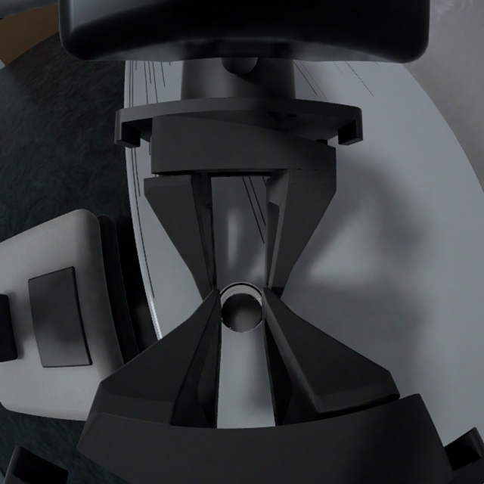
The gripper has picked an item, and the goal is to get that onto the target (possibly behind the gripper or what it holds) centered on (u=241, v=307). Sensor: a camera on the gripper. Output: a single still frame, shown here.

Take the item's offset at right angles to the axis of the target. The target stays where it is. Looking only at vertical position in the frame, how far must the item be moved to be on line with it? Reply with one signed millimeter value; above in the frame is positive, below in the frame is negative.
+2.3 mm

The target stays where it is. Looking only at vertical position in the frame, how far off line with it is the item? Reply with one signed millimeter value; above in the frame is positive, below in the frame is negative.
-2.3 mm

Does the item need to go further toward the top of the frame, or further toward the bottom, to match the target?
Further toward the top
